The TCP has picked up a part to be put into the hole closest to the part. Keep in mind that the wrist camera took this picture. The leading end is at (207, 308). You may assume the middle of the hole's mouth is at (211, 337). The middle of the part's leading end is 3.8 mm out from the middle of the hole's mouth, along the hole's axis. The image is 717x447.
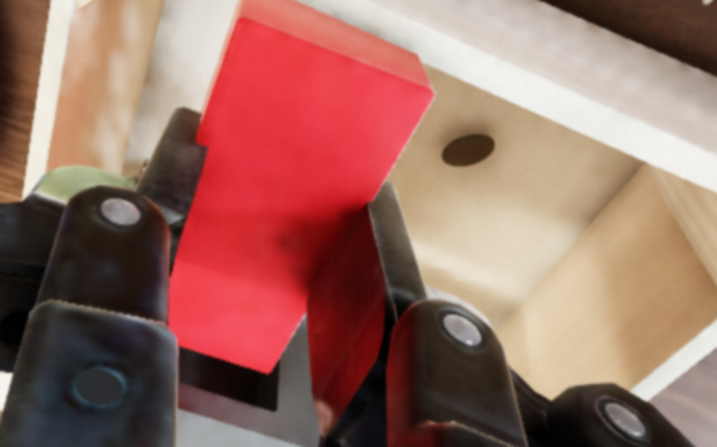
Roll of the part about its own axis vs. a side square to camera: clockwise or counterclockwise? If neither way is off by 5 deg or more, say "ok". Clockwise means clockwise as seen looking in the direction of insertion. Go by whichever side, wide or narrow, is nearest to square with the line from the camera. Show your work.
Across its leading end, its midline runs from (142, 287) to (271, 329)
Square to the camera, that would run from (145, 280) to (270, 336)
So it's rolled about 10° counterclockwise
Answer: counterclockwise
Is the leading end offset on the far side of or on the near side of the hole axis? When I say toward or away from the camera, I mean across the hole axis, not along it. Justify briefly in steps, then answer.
Leading end at (207, 308), hole at (211, 337)
Gap along the axis ≈ 3.8 mm
Pushed straight in, it lands at (202, 321)
Its miss has a component of 11.8 px to the far side
Scale that way ≈ 3.08 px/mm
Offset = 11.8 / 3.08 = 3.8 mm
Answer: far side
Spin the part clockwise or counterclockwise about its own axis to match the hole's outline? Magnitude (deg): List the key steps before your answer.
Across its leading end, its midline runs from (142, 287) to (271, 329)
Matched to the hole, that would run from (142, 286) to (271, 330)
So it's rolled about 1° counterclockwise
Answer: clockwise, 1 deg
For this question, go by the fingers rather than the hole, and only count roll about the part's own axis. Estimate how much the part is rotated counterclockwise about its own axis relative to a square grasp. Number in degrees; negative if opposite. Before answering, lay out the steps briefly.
Across its leading end, its midline runs from (142, 287) to (271, 329)
Square in the fingers, that would run from (142, 286) to (271, 330)
So it's rolled about 1° counterclockwise
Answer: 1
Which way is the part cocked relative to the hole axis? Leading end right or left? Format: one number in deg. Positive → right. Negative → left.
-1
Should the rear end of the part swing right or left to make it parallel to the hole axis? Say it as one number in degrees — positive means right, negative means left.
-1
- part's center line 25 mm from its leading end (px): (251, 212)
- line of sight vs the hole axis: 49 deg
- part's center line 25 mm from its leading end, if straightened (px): (249, 211)
